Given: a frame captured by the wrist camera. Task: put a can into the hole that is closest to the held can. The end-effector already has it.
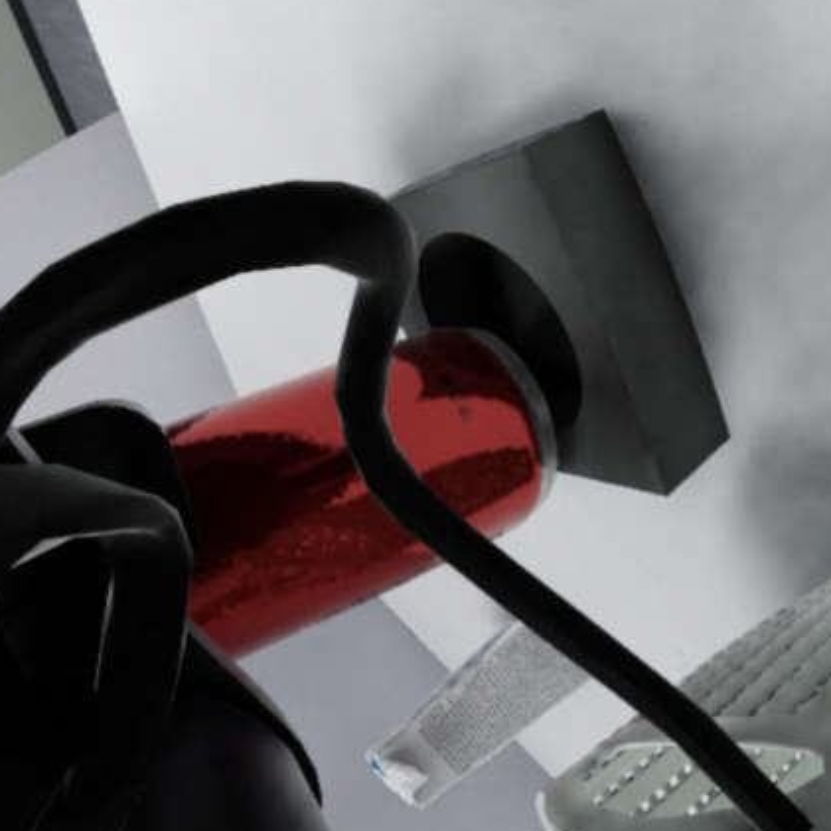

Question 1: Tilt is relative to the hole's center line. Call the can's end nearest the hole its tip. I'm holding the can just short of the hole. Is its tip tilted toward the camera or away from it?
Away from the camera.
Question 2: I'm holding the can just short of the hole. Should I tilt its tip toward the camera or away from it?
Toward the camera.
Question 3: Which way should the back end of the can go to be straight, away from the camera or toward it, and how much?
Away from the camera, 5 degrees.
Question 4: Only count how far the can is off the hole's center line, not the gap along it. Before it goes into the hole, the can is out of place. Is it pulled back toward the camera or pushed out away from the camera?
Pushed out
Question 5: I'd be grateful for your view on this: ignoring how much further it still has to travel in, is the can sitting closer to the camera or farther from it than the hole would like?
farther
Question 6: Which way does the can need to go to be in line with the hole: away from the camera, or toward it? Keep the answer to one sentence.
It needs to go toward the camera.
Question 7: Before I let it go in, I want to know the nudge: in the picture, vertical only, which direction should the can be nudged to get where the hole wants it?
Up
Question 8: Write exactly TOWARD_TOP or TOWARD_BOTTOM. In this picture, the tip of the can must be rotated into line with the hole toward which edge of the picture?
TOWARD_TOP
